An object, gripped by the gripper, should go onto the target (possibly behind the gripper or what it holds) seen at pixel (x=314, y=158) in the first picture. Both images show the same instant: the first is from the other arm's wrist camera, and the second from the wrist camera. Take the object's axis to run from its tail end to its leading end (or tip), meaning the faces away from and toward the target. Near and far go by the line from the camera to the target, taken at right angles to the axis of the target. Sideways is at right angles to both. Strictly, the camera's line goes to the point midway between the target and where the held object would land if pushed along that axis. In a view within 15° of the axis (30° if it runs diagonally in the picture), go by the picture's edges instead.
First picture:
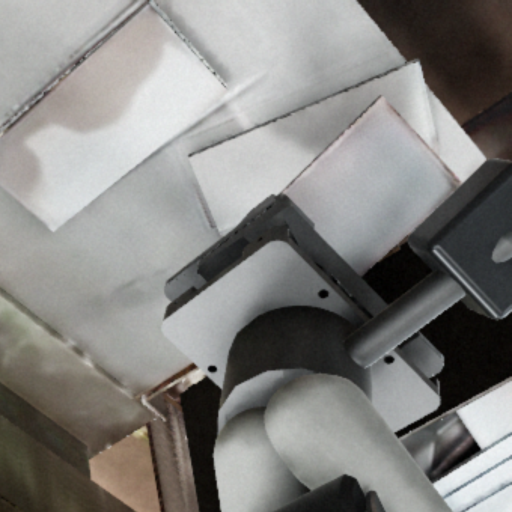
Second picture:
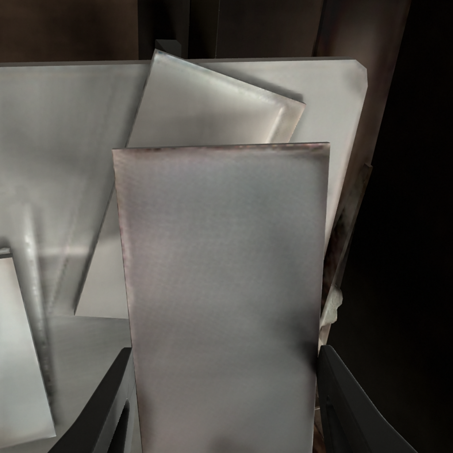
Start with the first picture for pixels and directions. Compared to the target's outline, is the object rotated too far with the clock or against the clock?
against
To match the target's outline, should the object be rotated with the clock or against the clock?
with
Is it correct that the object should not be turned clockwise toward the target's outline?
No
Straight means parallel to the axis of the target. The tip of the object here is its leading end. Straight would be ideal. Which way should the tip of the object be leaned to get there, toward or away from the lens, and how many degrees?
Toward the lens, 18.3°
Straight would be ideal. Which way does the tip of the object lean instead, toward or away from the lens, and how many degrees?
Away from the lens, 18.3°
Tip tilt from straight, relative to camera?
18.3° away from the camera.
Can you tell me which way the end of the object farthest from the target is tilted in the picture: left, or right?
Right
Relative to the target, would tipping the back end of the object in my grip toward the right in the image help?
No
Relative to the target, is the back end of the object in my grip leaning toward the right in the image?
Yes
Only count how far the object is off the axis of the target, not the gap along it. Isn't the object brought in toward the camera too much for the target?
No
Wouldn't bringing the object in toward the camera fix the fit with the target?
Yes
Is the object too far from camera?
Yes
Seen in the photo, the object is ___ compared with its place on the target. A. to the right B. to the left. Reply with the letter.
B
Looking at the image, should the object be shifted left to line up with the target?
No
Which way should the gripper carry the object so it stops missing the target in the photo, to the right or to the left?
It should carry it to the right.
